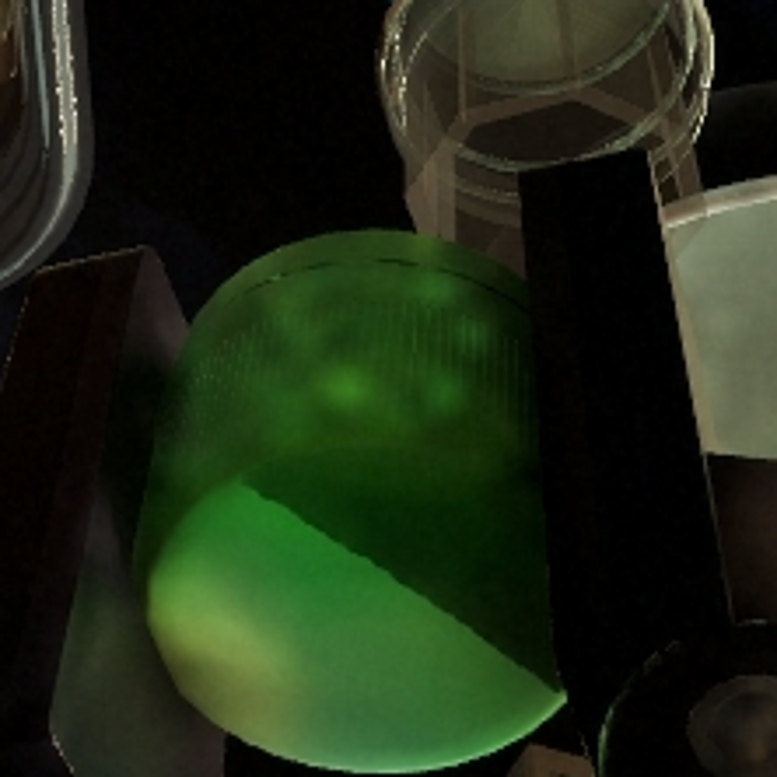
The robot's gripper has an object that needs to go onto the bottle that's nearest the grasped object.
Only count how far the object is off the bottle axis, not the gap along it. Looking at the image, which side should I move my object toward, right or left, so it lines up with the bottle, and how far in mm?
Right, 11.7 mm

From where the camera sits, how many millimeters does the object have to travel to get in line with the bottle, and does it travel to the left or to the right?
11.7 mm, to the right

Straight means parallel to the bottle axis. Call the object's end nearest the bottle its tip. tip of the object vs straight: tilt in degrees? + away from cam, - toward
+5°

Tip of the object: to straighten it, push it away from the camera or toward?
Toward

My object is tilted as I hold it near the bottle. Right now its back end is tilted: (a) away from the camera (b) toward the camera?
b
